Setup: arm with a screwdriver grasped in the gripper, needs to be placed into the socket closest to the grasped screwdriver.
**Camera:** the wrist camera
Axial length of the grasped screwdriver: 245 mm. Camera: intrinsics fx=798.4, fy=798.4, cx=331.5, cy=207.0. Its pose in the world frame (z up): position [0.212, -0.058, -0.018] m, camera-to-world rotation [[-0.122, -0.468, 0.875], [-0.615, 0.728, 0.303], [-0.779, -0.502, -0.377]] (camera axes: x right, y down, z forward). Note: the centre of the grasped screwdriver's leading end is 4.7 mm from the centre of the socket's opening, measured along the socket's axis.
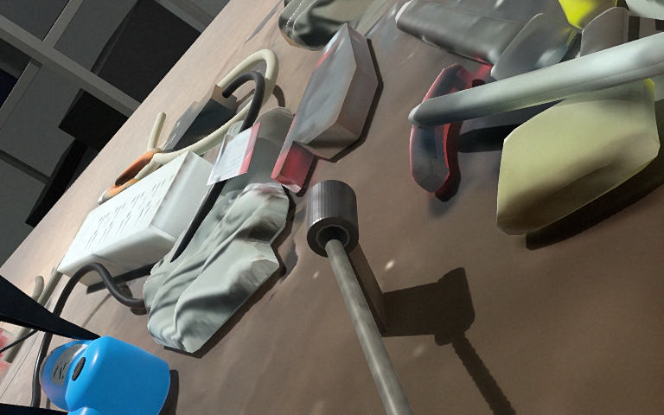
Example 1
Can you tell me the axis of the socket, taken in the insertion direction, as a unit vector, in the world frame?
[0.99, -0.17, 0.00]
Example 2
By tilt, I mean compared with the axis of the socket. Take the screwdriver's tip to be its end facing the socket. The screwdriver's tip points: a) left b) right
a
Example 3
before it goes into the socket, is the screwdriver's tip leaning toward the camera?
no
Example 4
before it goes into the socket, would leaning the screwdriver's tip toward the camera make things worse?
no
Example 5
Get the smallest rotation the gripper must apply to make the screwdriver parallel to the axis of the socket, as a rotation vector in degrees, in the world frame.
[0, -3, -16]
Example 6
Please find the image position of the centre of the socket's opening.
(332, 238)
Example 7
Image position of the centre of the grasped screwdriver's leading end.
(333, 247)
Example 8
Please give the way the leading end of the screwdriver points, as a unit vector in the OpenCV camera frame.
[-0.16, -0.36, 0.92]
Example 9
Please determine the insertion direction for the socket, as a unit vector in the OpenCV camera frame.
[-0.02, -0.58, 0.81]
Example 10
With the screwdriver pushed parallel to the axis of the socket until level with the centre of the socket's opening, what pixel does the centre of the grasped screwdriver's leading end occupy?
(333, 237)
